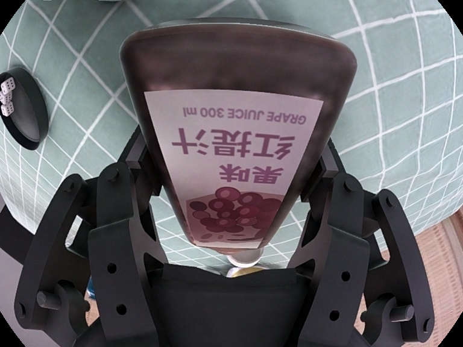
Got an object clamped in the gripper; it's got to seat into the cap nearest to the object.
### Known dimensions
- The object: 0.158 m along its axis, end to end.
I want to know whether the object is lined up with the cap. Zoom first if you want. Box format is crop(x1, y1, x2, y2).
crop(100, 70, 320, 290)
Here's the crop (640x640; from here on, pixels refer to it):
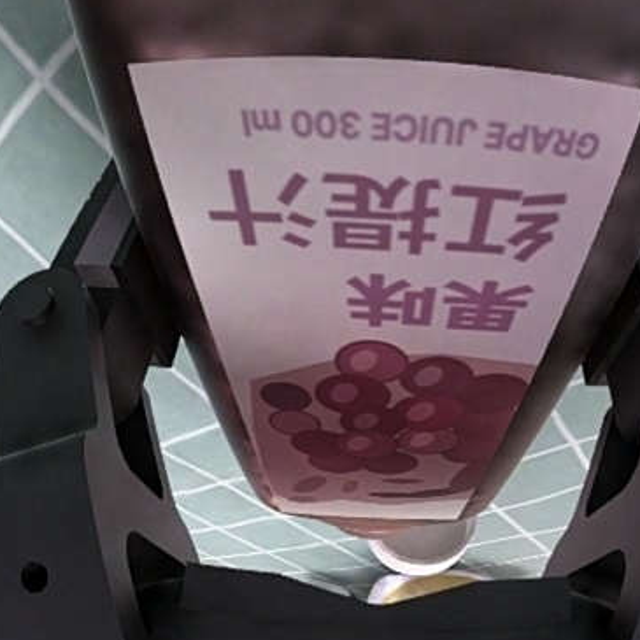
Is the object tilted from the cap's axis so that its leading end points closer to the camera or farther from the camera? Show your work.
If it were straight, the object would be seen about 26° from end-on
It's seen about 20° from end-on
Its rear end leans 26 - 20 = 6° closer to the camera, so its leading end points farther from the camera
Answer: farther
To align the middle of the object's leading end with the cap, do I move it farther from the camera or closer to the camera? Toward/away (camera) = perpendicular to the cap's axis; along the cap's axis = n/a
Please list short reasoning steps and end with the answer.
Leading end at (371, 485), cap at (421, 512)
Gap along the axis ≈ 26.3 mm
Pushed straight in, it lands at (369, 517)
Its miss has a component of 13.5 px closer to the camera
Scale that way ≈ 2.54 px/mm
Offset = 13.5 / 2.54 = 5.3 mm
Answer: farther
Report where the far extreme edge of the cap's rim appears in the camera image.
(428, 468)
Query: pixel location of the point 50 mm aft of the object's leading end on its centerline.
(375, 413)
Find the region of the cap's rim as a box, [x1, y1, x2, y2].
[370, 468, 471, 560]
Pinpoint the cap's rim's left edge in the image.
(370, 503)
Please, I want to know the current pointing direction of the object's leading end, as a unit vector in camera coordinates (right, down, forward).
[-0.03, 0.63, 0.78]
